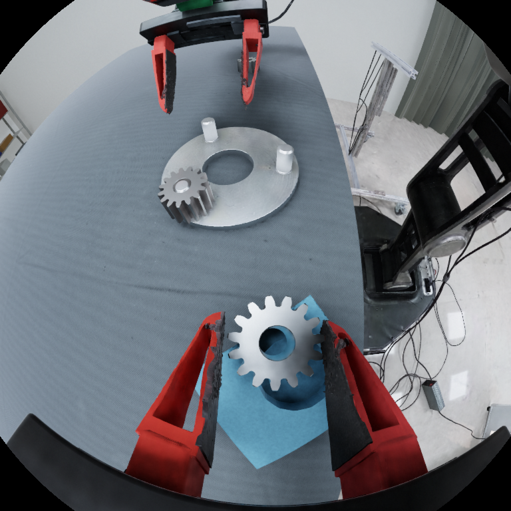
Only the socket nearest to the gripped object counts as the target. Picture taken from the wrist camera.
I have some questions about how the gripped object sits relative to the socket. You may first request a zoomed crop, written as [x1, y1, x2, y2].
[160, 220, 410, 470]
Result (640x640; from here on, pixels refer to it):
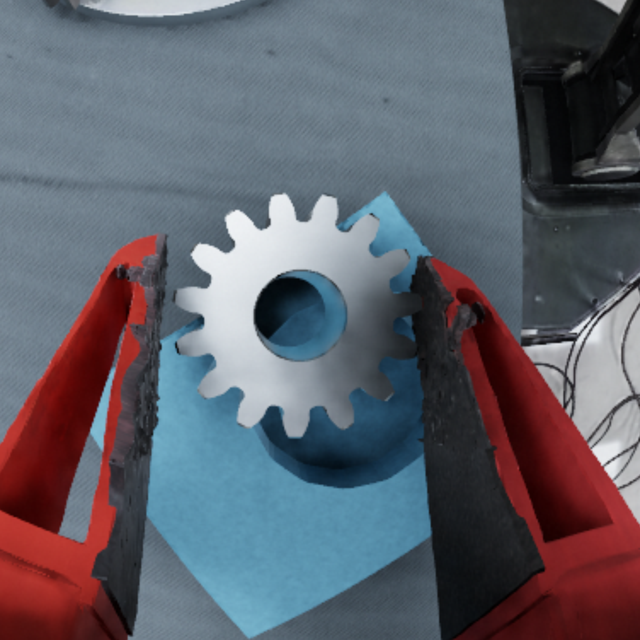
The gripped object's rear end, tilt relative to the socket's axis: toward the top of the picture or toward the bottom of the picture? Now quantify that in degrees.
0°
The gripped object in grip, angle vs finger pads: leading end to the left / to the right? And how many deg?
0°
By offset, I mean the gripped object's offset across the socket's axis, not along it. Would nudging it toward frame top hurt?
Yes
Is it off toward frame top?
Yes
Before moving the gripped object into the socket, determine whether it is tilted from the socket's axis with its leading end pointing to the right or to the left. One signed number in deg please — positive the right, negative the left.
-2
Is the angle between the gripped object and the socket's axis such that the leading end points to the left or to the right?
Left
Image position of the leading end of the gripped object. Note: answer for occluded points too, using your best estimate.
(289,311)
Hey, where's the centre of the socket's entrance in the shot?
(351,394)
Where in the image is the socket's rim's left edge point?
(247,397)
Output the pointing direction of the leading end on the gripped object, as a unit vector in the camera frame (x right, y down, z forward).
[0.01, 0.37, 0.93]
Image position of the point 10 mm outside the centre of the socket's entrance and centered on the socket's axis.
(359,402)
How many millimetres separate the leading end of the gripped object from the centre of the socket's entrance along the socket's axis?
Can't tell exactly when looking along the axis: roughly 0 to 12 mm. A look from the side would settle it.
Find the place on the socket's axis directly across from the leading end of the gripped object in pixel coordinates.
(354,397)
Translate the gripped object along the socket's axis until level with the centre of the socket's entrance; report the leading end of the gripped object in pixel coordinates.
(288,311)
